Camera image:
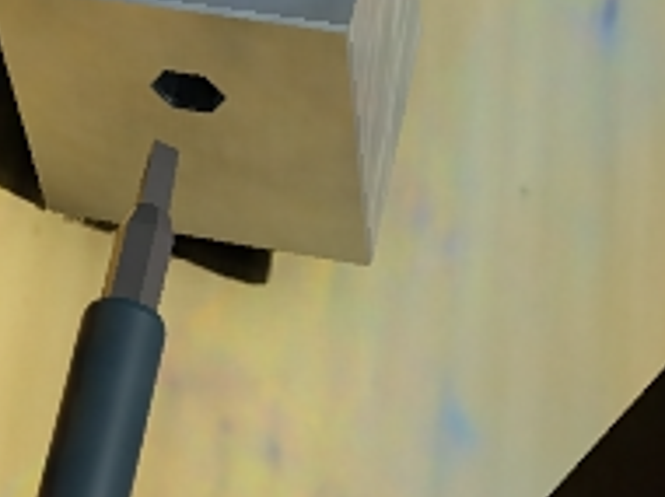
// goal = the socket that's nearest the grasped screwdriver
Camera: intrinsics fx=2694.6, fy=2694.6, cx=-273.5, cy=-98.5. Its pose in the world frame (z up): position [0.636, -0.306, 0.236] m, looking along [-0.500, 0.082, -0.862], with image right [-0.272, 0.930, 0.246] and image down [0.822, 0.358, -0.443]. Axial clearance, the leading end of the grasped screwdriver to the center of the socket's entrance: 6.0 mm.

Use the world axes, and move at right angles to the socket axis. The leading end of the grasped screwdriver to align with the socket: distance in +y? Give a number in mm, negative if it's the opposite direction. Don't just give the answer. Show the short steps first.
Move right ≈ 0.6 mm, along [0.04, 0.96, 0.28]
Move away from the camera ≈ 0.4 mm, along [0.01, 0.28, -0.96]
y: 0.6 × 0.96 + 0.4 × 0.28 = 0.7 mm
Answer: 0.7

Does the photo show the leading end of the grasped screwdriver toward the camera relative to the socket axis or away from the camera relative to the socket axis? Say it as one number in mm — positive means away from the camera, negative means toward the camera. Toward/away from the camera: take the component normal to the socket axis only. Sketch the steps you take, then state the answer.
Leading end at (166,145), socket at (187,92)
Gap along the axis ≈ 6.0 mm
Pushed straight in, it lands at (181,87)
Its miss has a component of 2.3 px toward the camera
Scale that way ≈ 5.53 px/mm
Offset = 2.3 / 5.53 = 0.4 mm
Answer: -0.4

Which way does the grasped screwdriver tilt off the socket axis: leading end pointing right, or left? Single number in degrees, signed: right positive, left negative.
-1

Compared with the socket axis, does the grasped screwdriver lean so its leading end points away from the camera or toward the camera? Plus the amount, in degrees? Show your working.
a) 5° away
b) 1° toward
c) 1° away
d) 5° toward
If it were straight, the grasped screwdriver would be seen about 62° from end-on
It's seen about 57° from end-on
Its rear end leans 62 - 57 = 5° toward the camera, so its leading end points away from the camera
Answer: a

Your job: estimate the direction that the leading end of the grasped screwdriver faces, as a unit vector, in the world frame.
[-1.00, 0.04, -0.08]

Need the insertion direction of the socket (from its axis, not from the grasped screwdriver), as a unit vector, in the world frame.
[-1.00, 0.04, 0.00]
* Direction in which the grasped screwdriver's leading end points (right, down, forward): [0.29, -0.77, 0.57]
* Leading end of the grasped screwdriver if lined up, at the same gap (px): (172,149)
